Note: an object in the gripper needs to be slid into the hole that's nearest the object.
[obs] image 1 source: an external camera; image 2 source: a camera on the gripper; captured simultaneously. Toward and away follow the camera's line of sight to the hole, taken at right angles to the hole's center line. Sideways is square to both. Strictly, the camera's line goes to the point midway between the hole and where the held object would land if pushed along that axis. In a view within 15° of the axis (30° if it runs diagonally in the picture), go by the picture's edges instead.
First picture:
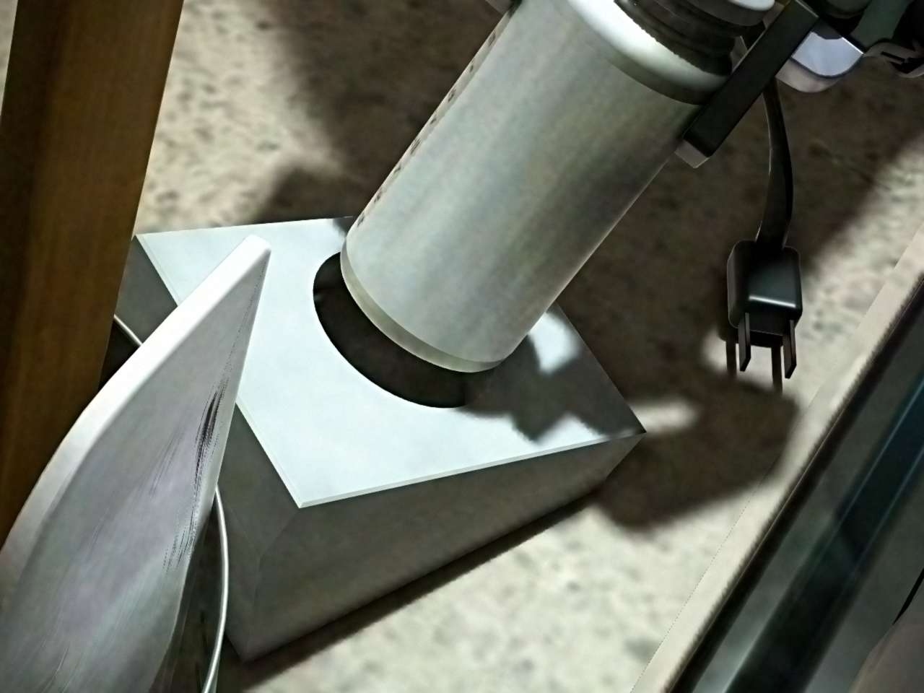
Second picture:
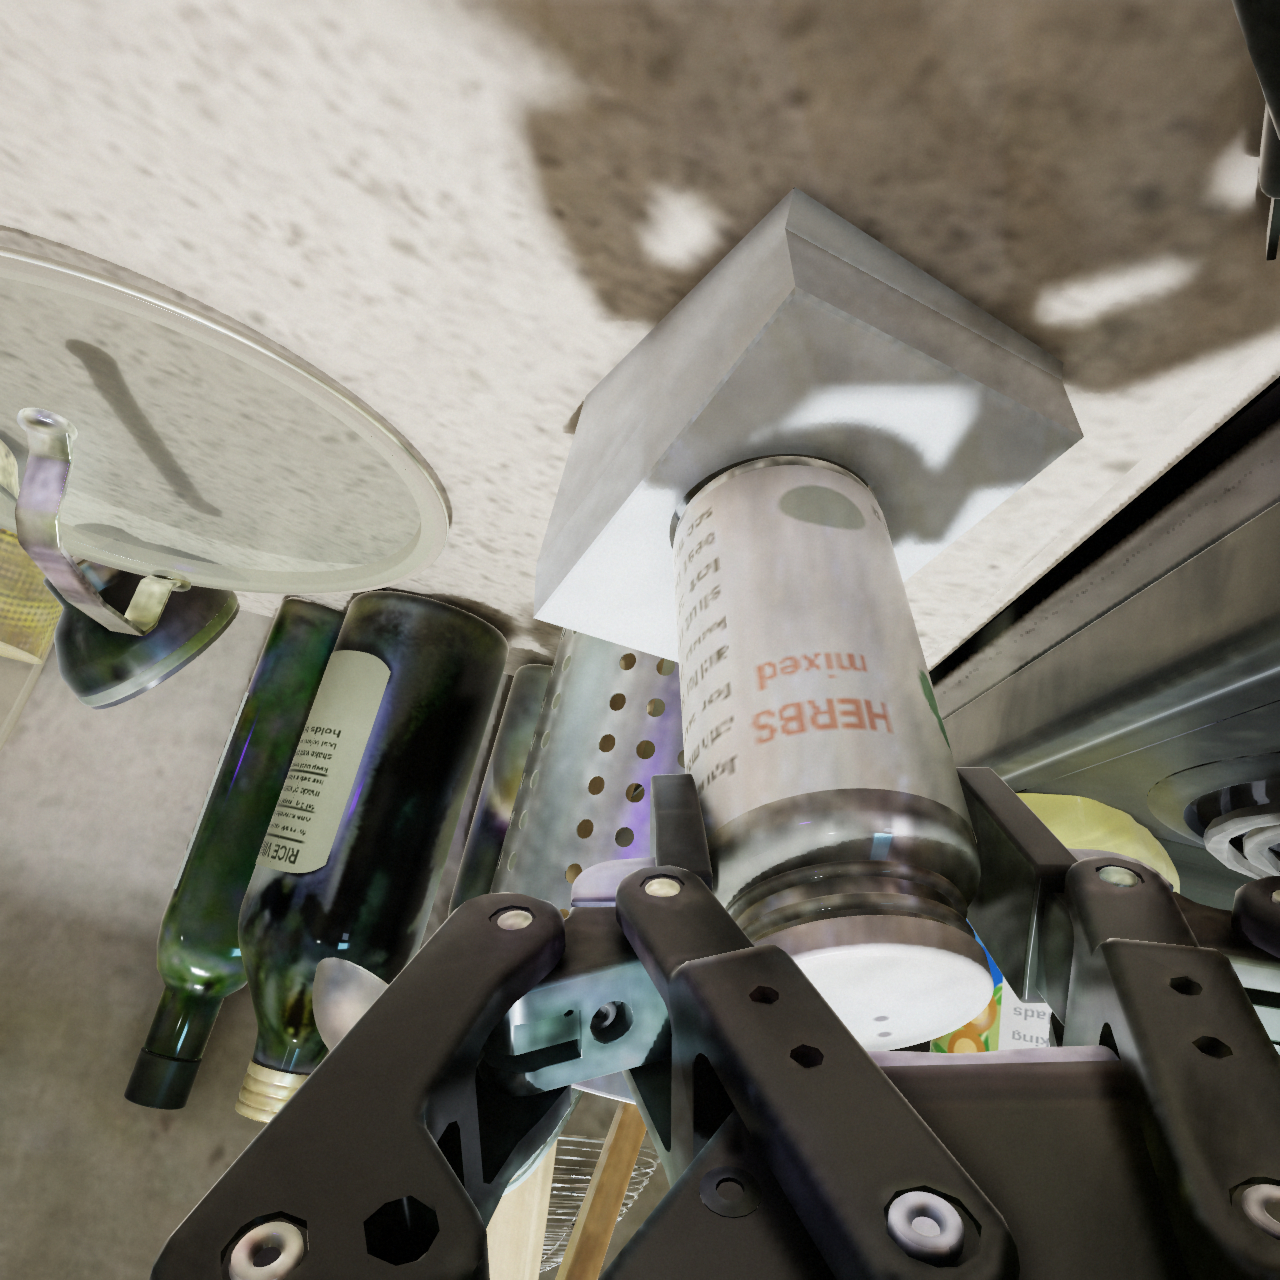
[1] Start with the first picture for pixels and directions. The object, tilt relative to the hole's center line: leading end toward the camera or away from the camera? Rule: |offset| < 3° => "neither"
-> toward
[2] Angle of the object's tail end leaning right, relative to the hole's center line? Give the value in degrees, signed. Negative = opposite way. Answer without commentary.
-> 0
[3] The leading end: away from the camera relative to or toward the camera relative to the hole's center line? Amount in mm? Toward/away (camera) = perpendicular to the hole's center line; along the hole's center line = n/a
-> 3.8 mm away
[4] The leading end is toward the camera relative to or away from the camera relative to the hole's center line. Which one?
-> away
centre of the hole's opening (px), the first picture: (405, 326)
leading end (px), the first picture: (419, 306)
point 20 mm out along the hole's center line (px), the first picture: (449, 268)
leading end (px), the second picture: (776, 532)
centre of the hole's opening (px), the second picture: (773, 530)
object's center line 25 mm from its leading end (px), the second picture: (789, 614)
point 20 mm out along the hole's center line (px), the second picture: (782, 600)
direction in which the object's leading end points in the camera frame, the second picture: [-0.02, -0.74, 0.67]
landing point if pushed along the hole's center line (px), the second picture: (774, 518)
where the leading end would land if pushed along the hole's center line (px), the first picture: (410, 317)
